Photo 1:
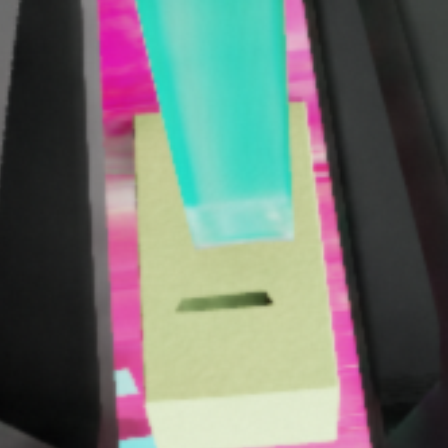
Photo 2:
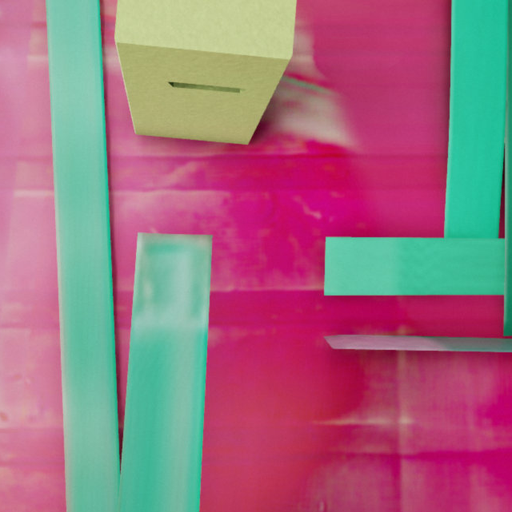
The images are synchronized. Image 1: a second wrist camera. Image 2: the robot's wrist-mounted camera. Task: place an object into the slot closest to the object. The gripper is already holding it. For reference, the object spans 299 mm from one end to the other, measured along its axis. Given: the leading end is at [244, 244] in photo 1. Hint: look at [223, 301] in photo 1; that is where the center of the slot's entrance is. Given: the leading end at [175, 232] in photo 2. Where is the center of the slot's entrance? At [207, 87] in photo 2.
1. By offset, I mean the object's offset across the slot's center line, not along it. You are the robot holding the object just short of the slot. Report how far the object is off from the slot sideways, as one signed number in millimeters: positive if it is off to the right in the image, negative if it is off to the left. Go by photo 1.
+4 mm
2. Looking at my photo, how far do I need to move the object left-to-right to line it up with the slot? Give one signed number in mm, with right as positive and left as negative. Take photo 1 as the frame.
-4 mm
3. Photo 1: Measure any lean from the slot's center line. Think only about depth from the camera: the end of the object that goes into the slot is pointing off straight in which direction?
Away from the camera
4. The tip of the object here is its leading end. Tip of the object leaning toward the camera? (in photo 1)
No
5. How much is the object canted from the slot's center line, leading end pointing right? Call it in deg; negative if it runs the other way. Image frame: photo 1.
1
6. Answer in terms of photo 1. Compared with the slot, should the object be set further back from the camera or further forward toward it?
Further back
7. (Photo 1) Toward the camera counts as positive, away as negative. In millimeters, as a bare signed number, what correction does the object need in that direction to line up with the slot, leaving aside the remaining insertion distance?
-6
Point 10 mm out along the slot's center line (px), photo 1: [221, 277]
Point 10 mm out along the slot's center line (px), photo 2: [203, 132]
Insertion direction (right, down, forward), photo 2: [0.08, -1.00, 0.02]
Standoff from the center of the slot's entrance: 33 mm
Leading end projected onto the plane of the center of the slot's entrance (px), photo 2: [188, 75]
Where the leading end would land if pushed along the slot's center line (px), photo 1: [251, 330]
